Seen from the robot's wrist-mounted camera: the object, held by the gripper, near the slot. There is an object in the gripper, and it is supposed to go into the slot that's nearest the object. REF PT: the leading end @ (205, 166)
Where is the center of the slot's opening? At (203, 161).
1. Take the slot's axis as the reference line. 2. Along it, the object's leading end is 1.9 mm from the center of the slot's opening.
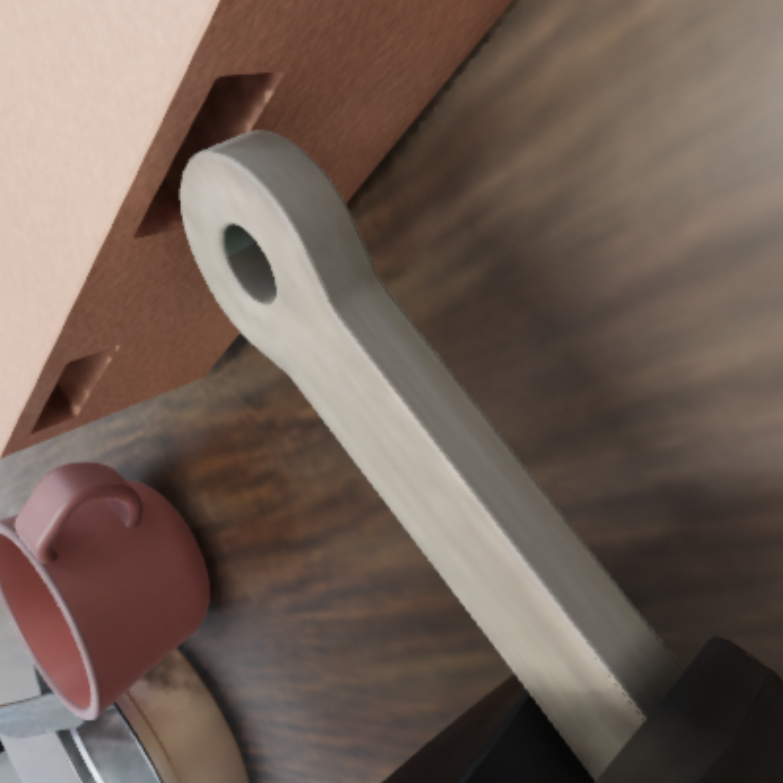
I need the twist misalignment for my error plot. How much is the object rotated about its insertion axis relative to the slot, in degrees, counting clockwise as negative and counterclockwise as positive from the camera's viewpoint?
15°

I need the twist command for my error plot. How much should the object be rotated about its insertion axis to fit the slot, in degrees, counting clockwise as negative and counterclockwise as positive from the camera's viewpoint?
-15°

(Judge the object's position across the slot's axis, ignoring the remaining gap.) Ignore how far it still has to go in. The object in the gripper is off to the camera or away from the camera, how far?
To the camera, 2.5 mm.

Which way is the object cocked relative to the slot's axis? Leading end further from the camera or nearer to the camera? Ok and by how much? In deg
Nearer, 1°

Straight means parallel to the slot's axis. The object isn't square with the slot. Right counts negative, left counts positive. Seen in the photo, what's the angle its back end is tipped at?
-4°

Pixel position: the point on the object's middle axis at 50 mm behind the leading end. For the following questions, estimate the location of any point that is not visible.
(483, 529)

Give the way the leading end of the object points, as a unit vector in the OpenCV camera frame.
[-0.60, -0.79, 0.12]

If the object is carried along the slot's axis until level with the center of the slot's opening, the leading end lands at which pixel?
(196, 153)
